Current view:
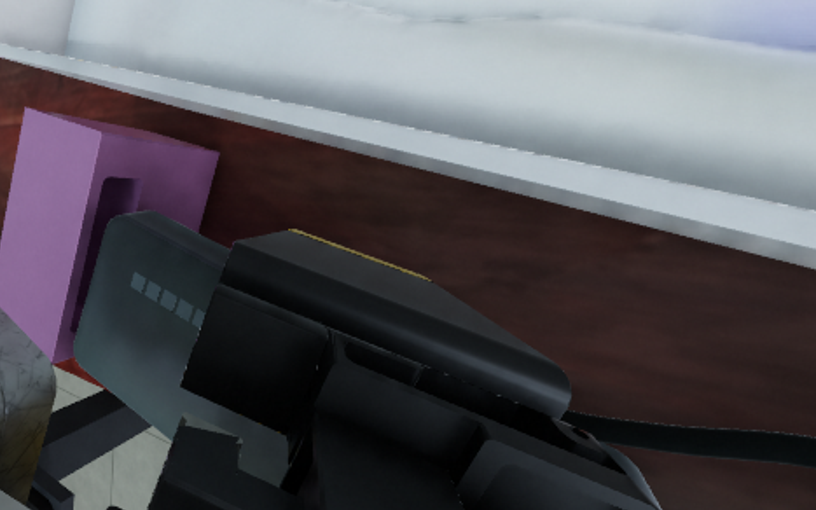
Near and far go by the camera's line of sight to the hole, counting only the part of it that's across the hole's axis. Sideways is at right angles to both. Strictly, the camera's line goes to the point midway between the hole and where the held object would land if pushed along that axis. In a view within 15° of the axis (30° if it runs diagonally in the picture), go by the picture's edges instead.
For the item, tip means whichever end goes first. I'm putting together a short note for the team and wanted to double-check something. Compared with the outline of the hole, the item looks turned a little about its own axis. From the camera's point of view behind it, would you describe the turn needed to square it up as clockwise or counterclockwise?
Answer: Clockwise
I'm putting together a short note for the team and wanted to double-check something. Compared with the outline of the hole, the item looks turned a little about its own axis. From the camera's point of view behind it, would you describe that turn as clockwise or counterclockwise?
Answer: Counterclockwise
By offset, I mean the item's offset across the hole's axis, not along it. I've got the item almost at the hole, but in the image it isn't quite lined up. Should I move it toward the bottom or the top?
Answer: top
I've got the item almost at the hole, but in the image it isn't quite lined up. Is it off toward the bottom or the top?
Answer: bottom
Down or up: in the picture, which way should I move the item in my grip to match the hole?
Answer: up
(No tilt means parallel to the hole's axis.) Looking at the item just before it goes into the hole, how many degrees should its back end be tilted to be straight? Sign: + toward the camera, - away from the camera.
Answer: +9°
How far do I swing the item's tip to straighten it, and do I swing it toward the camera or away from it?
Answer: 9°, away from the camera
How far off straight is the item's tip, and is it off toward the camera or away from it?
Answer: 9°, toward the camera
